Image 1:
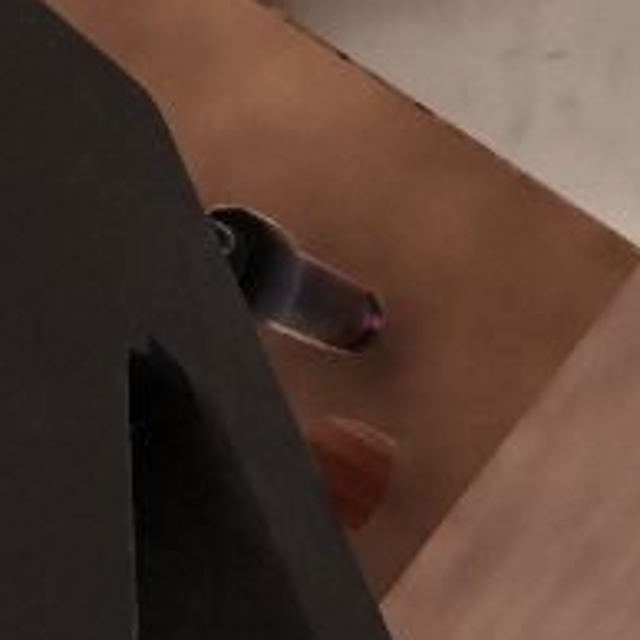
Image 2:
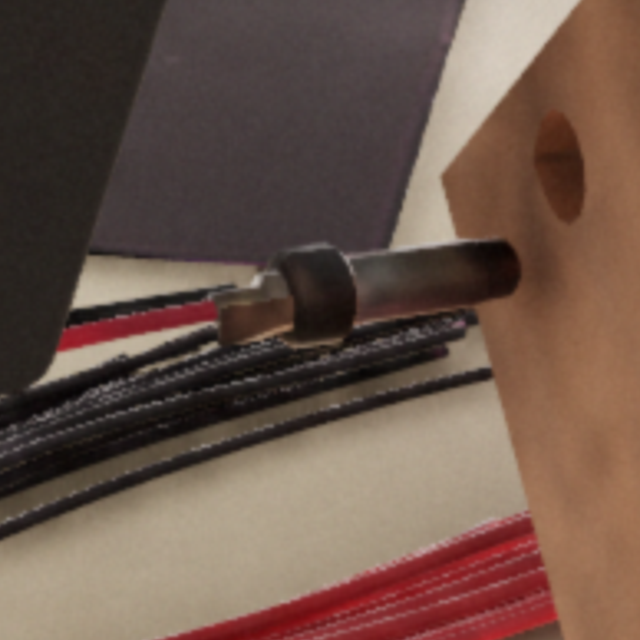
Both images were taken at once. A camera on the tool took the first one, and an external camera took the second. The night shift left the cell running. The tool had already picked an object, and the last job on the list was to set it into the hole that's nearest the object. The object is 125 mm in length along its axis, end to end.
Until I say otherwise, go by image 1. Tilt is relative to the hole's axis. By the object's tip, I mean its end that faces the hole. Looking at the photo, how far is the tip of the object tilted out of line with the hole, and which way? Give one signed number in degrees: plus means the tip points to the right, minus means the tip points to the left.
4°

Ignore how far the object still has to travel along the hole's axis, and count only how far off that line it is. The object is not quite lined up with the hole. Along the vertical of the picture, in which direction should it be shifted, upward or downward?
Downward

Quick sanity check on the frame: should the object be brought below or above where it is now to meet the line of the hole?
Below

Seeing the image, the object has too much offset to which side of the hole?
The right

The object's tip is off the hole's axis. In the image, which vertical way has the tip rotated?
Up

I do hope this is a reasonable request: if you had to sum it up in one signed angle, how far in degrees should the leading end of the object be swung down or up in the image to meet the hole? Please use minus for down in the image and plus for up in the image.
-4°
